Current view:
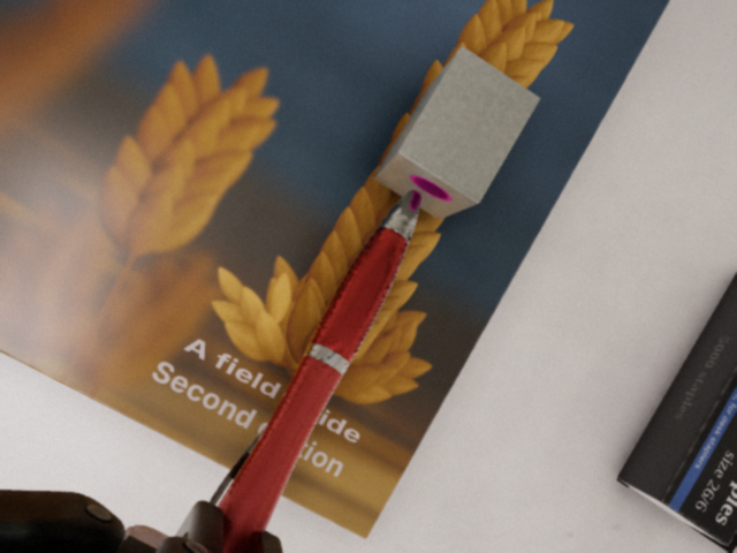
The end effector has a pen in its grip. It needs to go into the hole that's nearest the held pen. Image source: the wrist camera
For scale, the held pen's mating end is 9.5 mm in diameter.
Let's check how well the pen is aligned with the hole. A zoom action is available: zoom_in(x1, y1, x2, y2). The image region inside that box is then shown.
zoom_in(340, 150, 500, 310)
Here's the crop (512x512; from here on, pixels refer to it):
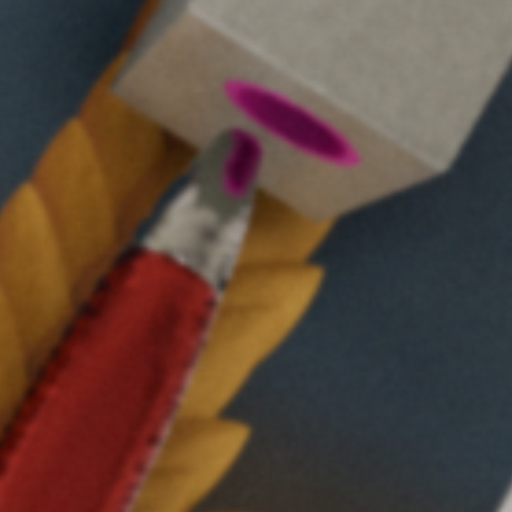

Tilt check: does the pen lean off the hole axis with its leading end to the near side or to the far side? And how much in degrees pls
13° to the far side

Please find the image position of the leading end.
[243, 139]

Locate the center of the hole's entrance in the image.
[291, 123]

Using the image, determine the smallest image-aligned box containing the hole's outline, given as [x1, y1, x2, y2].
[236, 87, 346, 158]

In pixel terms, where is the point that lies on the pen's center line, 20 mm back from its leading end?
[145, 323]

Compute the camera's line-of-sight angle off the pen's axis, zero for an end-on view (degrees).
64

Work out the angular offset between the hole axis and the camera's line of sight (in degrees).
76

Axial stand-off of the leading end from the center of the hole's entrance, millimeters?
3.1 mm

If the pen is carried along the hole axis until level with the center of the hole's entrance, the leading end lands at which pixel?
[260, 110]

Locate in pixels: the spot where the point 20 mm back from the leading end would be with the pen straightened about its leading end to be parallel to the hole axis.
[130, 329]
